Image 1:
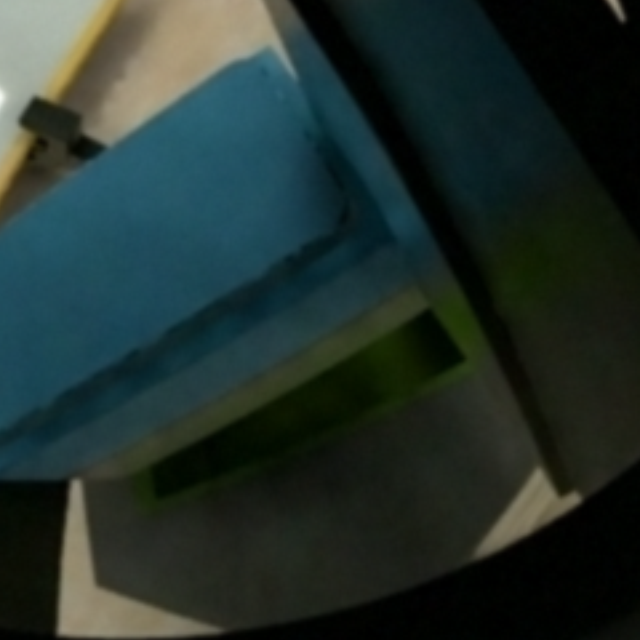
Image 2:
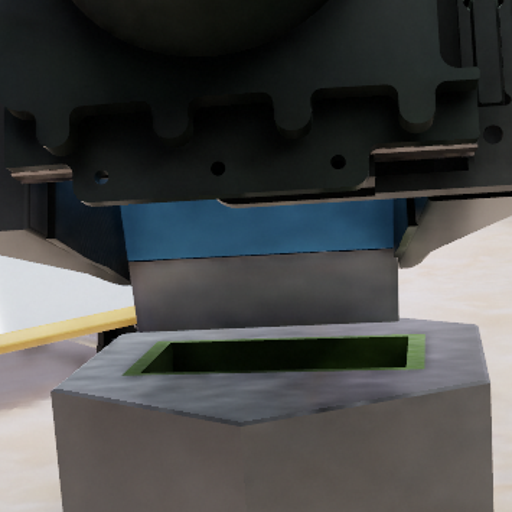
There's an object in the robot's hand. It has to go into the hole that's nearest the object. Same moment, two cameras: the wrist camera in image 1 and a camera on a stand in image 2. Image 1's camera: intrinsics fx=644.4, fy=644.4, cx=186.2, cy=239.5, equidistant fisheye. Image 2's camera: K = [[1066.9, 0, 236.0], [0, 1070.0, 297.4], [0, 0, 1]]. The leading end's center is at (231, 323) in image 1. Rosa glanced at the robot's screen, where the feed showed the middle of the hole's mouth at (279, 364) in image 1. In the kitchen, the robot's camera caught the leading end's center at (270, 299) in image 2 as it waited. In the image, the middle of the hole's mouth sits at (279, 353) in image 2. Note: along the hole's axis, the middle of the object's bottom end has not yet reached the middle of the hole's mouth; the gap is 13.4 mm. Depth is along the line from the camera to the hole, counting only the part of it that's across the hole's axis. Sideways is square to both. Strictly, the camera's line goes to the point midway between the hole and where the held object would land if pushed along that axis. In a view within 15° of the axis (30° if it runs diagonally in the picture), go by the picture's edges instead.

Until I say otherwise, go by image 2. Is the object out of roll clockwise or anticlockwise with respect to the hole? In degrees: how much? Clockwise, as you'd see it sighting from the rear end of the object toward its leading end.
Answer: 4.4° anticlockwise
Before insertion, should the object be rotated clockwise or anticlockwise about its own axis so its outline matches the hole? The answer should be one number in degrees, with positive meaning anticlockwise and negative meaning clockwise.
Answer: -4.4
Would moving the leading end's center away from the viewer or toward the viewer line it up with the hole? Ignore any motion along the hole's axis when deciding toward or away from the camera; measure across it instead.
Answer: toward
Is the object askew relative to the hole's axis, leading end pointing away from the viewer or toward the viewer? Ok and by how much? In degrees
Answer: 15.2° away
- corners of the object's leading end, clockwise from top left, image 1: (69, 334), (339, 159), (432, 305), (123, 479)
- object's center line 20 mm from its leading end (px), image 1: (180, 300)
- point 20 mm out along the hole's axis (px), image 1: (229, 323)
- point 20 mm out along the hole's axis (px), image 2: (274, 276)
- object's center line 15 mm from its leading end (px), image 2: (265, 244)
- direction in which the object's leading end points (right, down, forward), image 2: [0.09, 0.90, 0.43]
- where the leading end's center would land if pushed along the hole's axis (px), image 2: (273, 350)
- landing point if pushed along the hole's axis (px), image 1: (263, 350)
